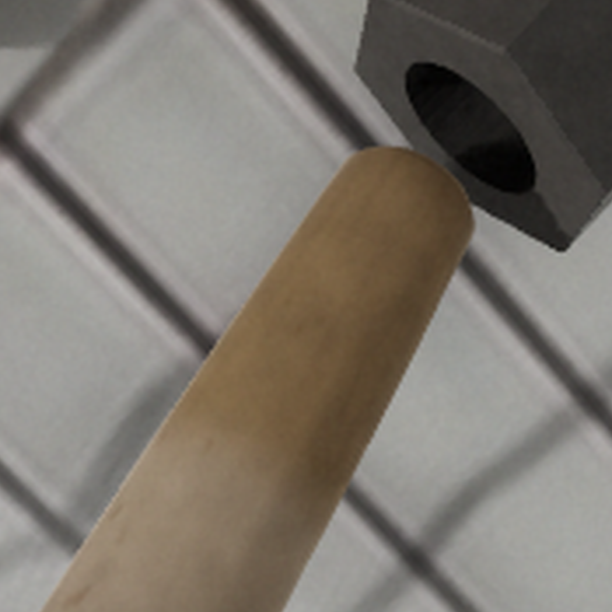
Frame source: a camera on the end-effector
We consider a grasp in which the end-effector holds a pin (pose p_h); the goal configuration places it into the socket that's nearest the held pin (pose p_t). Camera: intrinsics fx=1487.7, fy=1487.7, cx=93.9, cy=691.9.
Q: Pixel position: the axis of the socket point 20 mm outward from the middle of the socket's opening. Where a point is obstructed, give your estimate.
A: (356, 251)
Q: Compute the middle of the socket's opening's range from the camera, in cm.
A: 19.9 cm
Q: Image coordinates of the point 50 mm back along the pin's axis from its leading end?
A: (215, 523)
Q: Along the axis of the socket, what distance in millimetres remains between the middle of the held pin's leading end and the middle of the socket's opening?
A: 9 mm
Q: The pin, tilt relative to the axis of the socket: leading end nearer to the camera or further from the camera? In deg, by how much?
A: Further, 12 deg
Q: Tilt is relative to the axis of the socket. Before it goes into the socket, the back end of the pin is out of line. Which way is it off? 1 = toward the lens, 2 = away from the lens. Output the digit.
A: 1
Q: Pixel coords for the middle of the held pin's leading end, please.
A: (418, 182)
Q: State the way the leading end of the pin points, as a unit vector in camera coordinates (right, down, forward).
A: [0.51, -0.85, 0.15]
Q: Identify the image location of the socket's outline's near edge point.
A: (494, 102)
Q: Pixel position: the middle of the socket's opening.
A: (469, 129)
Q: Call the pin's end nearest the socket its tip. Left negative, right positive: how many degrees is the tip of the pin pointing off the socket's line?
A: -11°
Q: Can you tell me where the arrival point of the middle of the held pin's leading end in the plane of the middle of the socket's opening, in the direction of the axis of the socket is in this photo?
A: (468, 128)
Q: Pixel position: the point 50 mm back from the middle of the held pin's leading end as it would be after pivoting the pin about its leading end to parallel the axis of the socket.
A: (137, 483)
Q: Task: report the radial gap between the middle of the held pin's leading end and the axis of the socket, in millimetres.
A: 0 mm
